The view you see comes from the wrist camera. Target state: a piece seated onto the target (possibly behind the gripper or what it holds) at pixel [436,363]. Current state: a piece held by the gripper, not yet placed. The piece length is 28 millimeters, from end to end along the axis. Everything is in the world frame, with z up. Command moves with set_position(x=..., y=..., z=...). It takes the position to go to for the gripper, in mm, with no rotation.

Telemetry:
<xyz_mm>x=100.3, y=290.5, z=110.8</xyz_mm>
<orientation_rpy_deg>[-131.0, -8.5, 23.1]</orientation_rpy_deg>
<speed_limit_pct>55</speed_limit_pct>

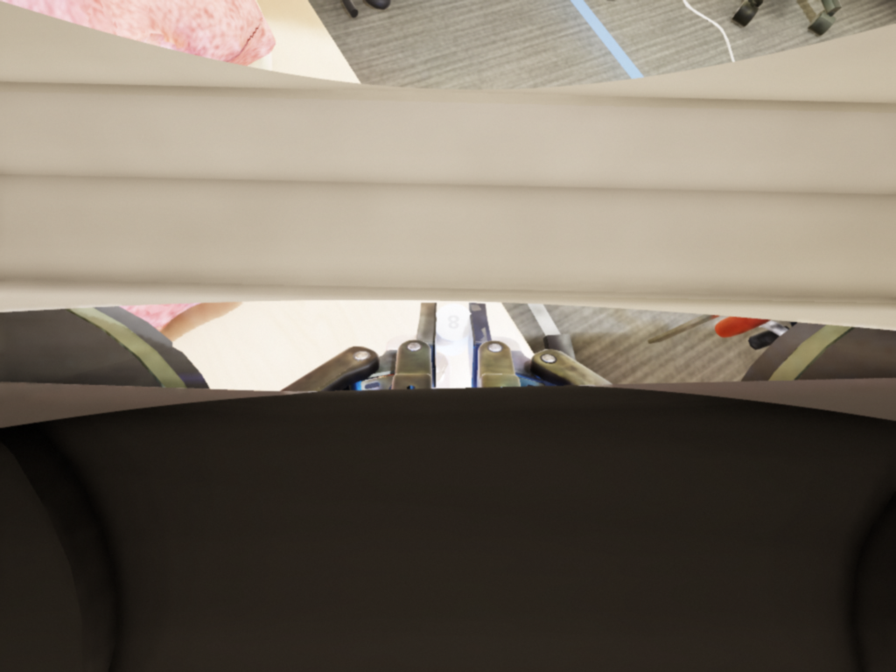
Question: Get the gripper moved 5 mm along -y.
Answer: set_position(x=100.3, y=285.5, z=110.8)
